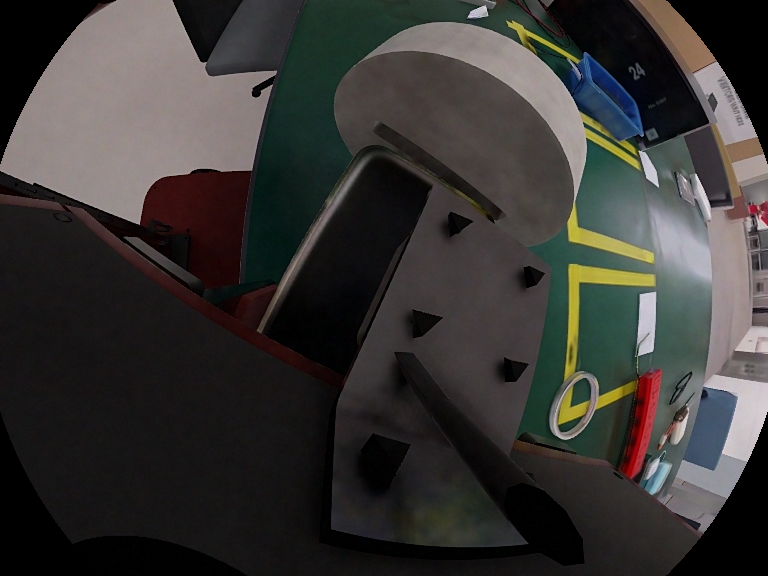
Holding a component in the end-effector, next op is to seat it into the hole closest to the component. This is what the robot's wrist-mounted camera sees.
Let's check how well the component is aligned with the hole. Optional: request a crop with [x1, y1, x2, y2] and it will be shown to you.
[220, 0, 620, 400]
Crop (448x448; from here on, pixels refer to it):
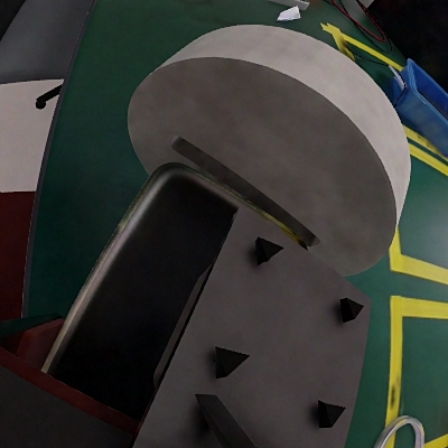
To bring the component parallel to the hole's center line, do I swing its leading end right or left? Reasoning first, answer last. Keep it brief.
Leading end at [241, 201]
50 mm back along its center line: [195, 292]
If it were straight, that would be at [186, 287]
The difference has a component of 10.8 px right
At about 2.34 px/mm, that's 10.8 / 2.34 = 4.6 mm
Its back end leans asin(4.6 / 50) = 5° that way, so its leading end points left
So: Right
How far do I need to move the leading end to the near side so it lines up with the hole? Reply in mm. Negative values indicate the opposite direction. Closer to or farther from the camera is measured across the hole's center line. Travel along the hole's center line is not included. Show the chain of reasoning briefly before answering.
Leading end at [241, 201], hole at [247, 191]
Gap along the axis ≈ 5.6 mm
Pushed straight in, it lands at [247, 193]
Its miss has a component of 2.5 px to the far side
Scale that way ≈ 1.11 px/mm
Offset = 2.5 / 1.11 = 2.3 mm
So: 2.3
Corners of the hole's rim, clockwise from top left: [174, 133], [322, 242], [308, 247], [170, 147]
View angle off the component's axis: 58°
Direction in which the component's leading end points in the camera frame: [0.45, -0.89, 0.13]
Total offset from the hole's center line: 2.3 mm
